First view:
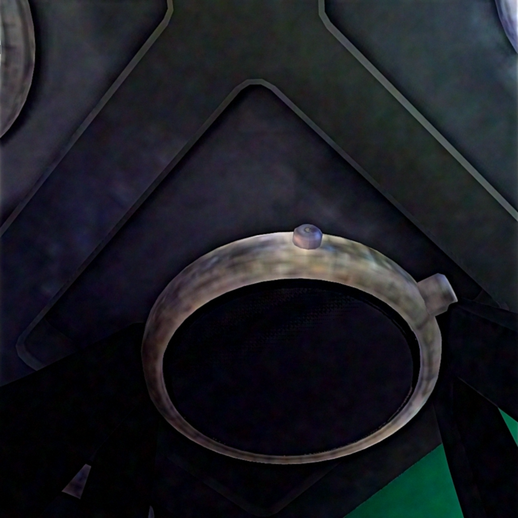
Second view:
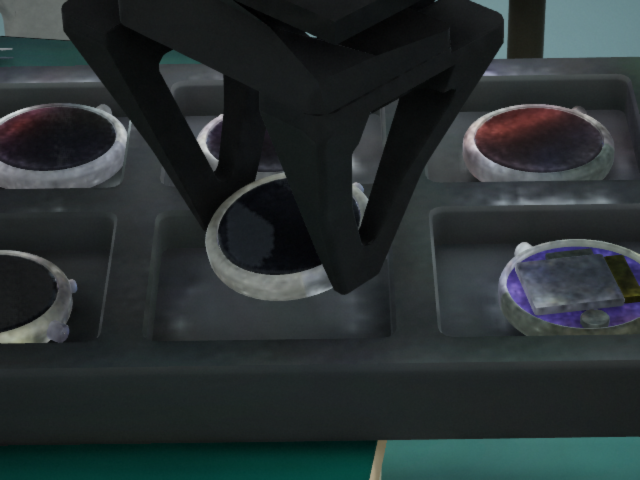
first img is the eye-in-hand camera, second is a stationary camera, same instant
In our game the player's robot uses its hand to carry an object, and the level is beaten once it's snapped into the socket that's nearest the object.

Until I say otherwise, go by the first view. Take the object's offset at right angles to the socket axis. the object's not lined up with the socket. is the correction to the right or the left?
to the left
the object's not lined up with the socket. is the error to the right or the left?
to the right
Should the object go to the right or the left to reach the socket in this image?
The left
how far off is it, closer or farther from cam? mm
closer, 3.9 mm
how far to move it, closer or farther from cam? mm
farther, 3.9 mm
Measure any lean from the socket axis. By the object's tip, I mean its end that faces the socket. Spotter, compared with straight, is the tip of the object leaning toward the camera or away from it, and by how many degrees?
Toward the camera, 12.2°
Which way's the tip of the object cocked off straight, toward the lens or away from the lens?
Toward
